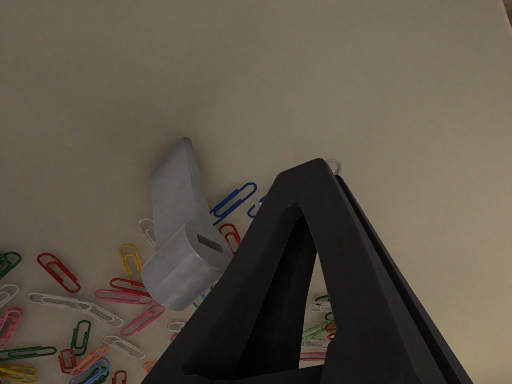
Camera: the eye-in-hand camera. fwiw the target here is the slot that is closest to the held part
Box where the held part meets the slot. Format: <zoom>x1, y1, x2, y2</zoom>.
<zoom>160, 170, 280, 290</zoom>
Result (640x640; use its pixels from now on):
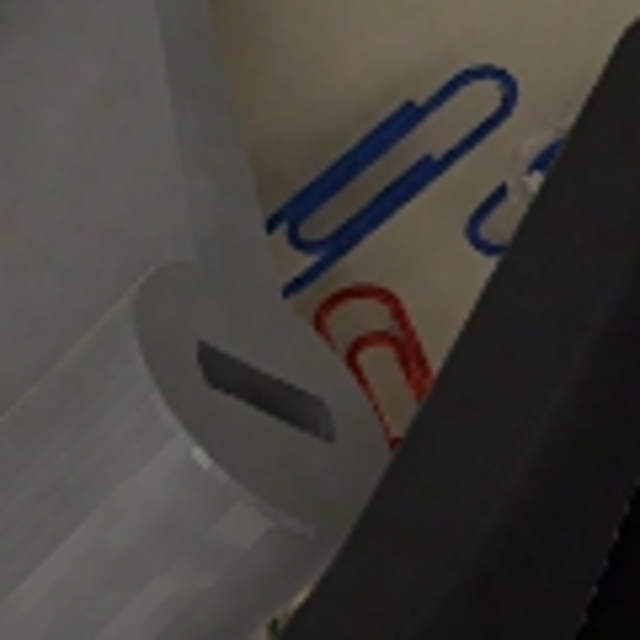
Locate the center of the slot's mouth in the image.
[267, 393]
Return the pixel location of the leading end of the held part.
[520, 208]
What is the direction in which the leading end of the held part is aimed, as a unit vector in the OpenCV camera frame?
[-0.80, 0.48, 0.36]
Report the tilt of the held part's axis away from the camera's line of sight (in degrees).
68
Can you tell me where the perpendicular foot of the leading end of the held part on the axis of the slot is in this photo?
[483, 188]
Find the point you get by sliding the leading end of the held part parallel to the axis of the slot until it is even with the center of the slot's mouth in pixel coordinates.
[305, 410]
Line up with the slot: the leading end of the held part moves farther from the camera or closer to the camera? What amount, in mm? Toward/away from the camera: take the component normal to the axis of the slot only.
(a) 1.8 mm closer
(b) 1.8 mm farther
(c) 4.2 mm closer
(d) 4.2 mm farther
a
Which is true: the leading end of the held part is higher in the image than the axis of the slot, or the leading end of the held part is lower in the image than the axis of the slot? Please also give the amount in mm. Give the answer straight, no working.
2.1 mm lower
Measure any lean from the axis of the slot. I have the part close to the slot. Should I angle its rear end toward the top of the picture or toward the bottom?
Top
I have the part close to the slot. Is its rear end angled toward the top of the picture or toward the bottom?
Bottom
